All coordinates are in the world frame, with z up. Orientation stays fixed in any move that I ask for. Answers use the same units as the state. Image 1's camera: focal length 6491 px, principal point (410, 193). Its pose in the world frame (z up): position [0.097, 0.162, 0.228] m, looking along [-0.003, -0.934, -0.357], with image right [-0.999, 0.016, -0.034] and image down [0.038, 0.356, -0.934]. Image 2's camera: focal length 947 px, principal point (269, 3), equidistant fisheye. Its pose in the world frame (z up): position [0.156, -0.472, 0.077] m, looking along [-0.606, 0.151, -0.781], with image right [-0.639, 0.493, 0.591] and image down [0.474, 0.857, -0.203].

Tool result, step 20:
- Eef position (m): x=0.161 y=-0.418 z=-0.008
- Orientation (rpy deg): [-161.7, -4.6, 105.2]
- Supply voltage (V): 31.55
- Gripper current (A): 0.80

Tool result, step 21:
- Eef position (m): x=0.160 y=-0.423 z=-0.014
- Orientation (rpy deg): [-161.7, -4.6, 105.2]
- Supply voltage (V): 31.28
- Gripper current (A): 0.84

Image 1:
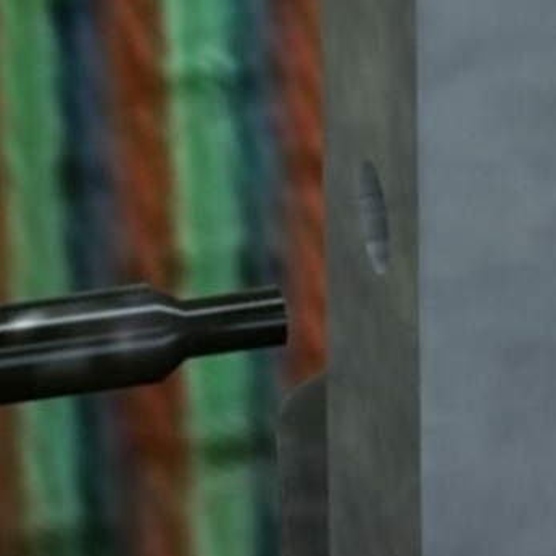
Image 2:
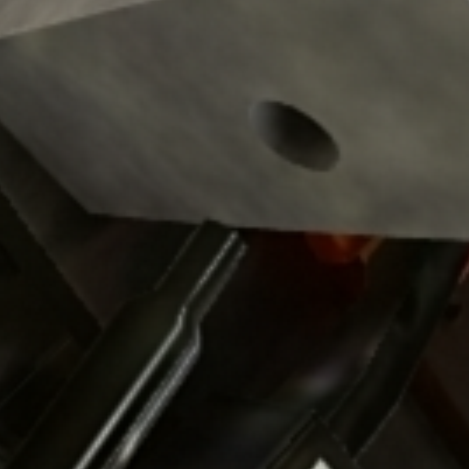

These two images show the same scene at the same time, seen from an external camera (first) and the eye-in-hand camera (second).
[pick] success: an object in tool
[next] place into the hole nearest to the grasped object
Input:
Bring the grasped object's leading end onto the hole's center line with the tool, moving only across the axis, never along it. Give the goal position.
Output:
x=0.161 y=-0.427 z=-0.006
